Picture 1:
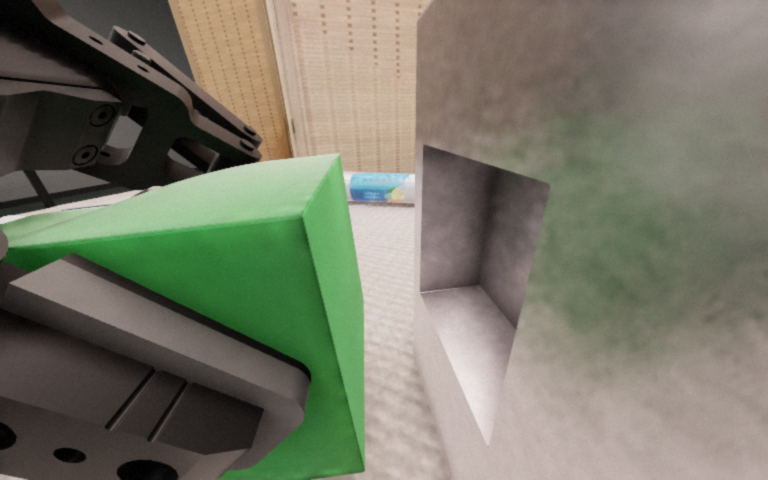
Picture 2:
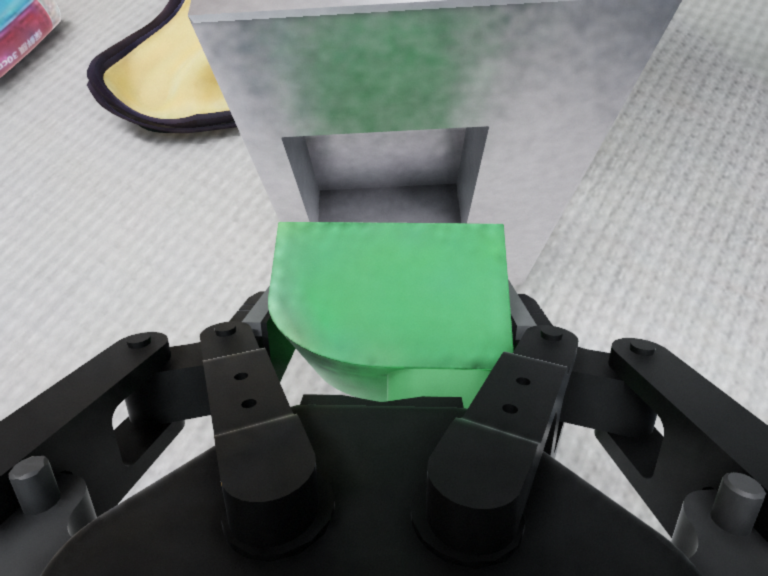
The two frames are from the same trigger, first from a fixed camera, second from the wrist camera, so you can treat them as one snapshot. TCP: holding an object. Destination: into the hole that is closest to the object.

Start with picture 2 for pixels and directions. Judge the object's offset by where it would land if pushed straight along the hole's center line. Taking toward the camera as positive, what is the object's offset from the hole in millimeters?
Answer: -1.0 mm
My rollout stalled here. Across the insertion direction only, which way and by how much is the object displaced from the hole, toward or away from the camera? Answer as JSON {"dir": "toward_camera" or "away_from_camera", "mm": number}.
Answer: {"dir": "away_from_camera", "mm": 1.0}
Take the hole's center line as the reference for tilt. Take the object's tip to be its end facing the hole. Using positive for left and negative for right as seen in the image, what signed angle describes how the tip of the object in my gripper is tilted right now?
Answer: -4°
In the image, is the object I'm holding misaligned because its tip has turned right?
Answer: Yes
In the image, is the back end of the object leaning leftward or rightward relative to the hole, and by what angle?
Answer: Leftward, 4°
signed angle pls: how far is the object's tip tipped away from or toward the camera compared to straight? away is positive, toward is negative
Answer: -3°
